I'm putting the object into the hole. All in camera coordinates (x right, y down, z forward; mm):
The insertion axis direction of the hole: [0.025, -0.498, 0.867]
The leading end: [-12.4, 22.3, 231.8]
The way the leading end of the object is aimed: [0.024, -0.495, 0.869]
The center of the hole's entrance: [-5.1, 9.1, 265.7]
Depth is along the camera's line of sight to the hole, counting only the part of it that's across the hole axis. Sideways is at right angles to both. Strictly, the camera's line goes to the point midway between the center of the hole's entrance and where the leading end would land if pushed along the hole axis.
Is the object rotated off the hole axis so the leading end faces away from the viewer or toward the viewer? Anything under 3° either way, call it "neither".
neither
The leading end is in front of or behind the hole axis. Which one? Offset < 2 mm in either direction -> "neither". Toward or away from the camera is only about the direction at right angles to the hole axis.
in front
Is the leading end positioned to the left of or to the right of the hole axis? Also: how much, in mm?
7 mm left
